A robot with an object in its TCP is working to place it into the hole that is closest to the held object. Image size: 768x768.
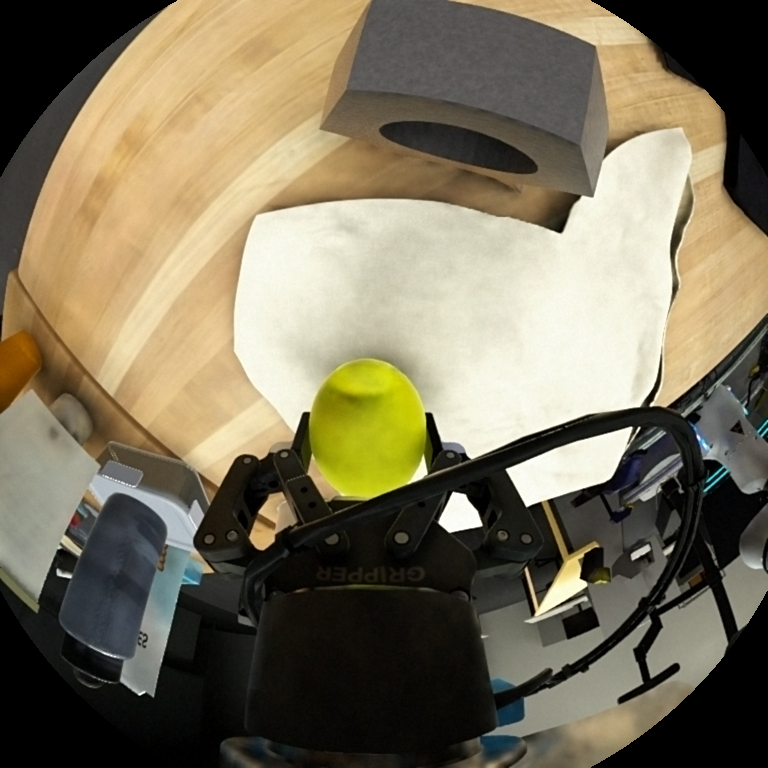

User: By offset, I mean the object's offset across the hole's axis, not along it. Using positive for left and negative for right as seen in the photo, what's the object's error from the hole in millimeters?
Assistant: +18.4 mm

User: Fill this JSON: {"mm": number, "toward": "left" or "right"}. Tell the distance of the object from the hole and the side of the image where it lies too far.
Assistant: {"mm": 18.4, "toward": "left"}

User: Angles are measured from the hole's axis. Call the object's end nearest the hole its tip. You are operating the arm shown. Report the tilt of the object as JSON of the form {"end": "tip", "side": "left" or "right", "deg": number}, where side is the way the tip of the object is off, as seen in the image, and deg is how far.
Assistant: {"end": "tip", "side": "left", "deg": 9}

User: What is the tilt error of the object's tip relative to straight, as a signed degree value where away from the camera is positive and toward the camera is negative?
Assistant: -7°
